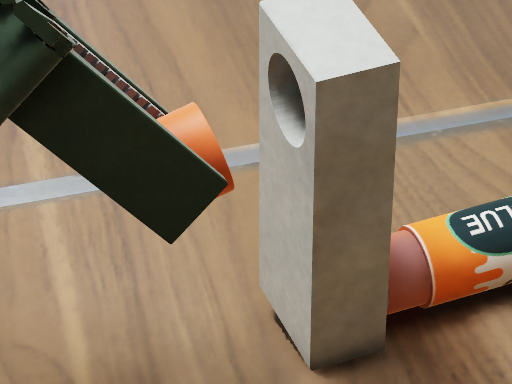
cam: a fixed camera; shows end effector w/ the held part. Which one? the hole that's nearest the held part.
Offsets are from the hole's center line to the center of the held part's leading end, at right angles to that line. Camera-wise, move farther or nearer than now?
Farther
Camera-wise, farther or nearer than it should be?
Nearer
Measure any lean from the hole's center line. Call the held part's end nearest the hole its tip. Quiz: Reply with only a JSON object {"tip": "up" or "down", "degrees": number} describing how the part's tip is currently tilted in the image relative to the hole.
{"tip": "up", "degrees": 11}
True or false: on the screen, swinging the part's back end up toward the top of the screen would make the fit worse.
False
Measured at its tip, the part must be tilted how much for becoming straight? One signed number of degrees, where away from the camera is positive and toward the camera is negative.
+9°
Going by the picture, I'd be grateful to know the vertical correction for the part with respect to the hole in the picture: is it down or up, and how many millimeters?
Up, 8 mm
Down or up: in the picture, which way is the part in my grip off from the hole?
down
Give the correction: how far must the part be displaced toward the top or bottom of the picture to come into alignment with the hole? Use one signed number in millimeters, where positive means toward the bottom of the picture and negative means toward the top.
-8 mm
